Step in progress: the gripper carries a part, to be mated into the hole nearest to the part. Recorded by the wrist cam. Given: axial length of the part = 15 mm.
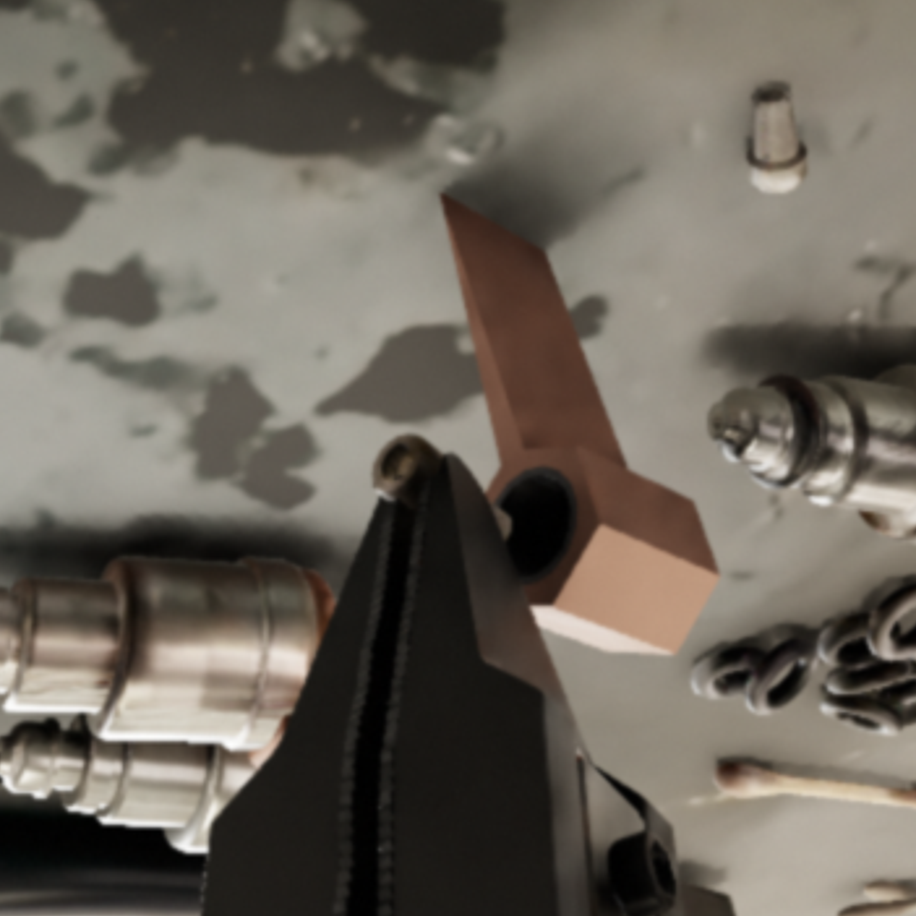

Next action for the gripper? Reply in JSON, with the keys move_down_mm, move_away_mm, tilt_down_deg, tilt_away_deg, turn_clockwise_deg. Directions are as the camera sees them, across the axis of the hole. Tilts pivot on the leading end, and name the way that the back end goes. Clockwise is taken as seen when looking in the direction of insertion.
{"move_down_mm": -1.7, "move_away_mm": -0.9, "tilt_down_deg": 9, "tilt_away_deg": -2, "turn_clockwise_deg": 0}
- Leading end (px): x=499, y=533
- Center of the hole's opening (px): x=530, y=525
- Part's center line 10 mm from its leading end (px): x=431, y=486
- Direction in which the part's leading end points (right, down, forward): [0.62, 0.58, 0.53]
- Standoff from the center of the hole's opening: 2 mm
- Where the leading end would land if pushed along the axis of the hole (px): x=517, y=540
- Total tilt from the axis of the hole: 9 deg
